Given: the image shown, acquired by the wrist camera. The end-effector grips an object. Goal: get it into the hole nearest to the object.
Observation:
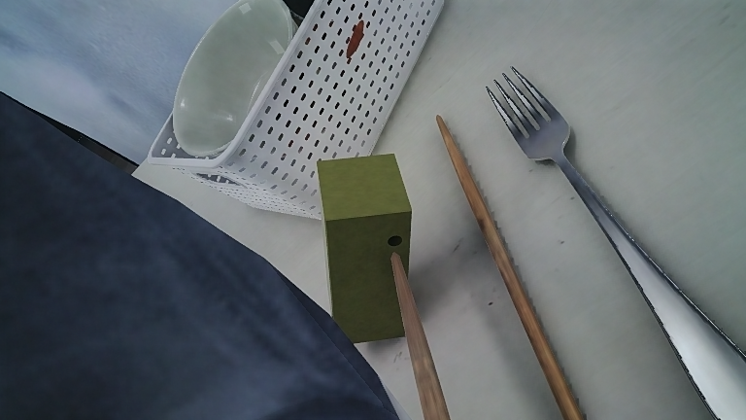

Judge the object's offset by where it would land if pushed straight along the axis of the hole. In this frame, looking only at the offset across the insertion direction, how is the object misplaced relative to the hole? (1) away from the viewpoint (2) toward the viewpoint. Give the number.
1
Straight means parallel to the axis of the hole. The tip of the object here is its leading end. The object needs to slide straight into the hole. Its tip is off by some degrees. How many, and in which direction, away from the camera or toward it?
12 degrees, away from the camera.
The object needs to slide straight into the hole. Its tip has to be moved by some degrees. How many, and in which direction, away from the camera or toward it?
12 degrees, toward the camera.
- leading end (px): [394, 253]
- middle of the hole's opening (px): [394, 241]
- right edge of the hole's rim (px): [402, 239]
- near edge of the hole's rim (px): [393, 236]
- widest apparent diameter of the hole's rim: 15 px
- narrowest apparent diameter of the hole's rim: 10 px
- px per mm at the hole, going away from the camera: 1.7
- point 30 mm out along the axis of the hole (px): [409, 297]
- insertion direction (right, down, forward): [-0.16, -0.66, 0.73]
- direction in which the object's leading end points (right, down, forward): [-0.11, -0.50, 0.86]
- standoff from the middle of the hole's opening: 5.0 mm
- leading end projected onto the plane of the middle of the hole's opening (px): [392, 244]
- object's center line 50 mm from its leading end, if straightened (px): [421, 357]
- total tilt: 12°
